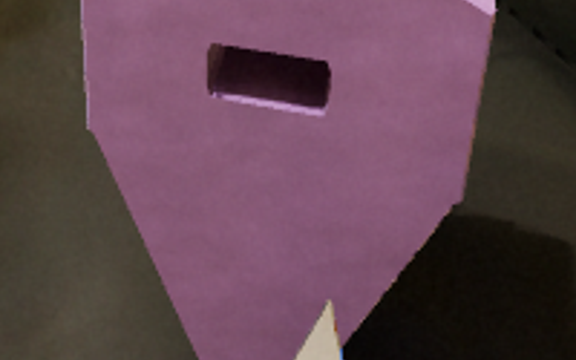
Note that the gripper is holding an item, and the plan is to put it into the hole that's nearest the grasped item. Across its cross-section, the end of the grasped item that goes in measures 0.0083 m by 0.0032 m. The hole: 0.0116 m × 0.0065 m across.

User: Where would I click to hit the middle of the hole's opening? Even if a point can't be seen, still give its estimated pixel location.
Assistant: (267, 79)
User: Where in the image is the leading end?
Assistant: (327, 306)
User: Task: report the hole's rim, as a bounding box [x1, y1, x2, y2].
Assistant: [206, 42, 332, 117]
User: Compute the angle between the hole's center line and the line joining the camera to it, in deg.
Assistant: 39°
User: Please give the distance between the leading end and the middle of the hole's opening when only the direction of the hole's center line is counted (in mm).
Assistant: 23 mm
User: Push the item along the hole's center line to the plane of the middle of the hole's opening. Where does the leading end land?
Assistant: (348, 103)
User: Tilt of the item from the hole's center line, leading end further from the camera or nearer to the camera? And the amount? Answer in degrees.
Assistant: nearer, 7°
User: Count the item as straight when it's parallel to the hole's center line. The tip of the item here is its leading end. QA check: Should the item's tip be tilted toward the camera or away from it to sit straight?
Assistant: The tip should be tilted 7° away from the camera.
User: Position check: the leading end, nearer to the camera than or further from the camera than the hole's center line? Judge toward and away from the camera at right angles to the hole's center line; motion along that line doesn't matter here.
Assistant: further
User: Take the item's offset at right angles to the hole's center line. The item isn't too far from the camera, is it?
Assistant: Yes, it is.
